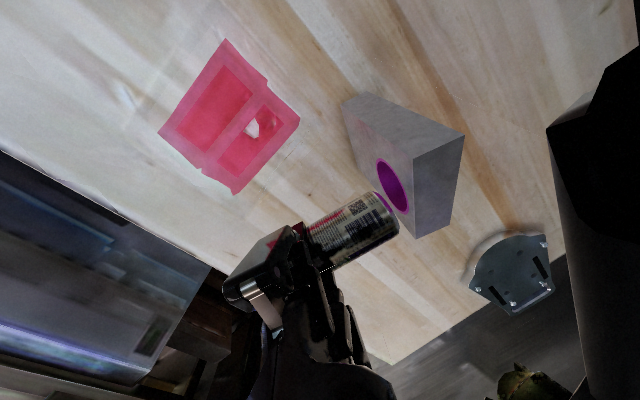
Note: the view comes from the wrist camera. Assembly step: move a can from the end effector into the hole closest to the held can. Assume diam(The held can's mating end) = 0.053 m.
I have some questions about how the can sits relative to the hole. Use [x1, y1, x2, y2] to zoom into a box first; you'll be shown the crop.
[260, 100, 470, 310]
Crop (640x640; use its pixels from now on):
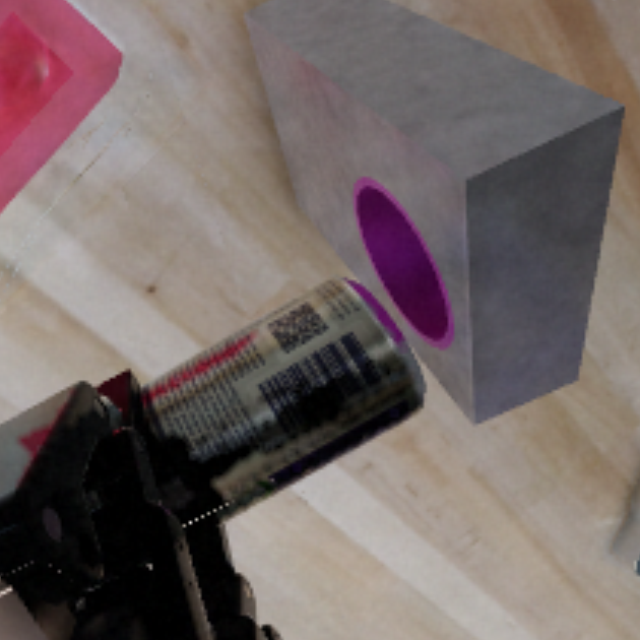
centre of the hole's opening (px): (398, 264)
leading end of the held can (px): (385, 336)
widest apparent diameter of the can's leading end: 142 px
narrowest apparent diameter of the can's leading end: 30 px
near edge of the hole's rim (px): (423, 246)
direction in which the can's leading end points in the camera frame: [0.86, -0.50, -0.05]
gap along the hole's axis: 15.1 mm
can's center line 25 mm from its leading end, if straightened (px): (316, 367)
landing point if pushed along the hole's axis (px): (427, 317)

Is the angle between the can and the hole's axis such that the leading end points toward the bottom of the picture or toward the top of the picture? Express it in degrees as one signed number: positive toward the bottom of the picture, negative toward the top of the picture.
-5.1

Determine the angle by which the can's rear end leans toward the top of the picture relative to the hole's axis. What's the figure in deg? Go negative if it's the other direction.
-5.1

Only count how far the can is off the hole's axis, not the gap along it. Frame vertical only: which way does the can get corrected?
Toward the top

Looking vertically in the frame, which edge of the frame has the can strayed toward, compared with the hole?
The bottom edge

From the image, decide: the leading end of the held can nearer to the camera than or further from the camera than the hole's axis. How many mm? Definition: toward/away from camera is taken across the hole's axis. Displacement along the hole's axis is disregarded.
Hard to tell from this view: somewhere between 13.0 mm nearer and 2.0 mm further. A closer look or another angle would help.
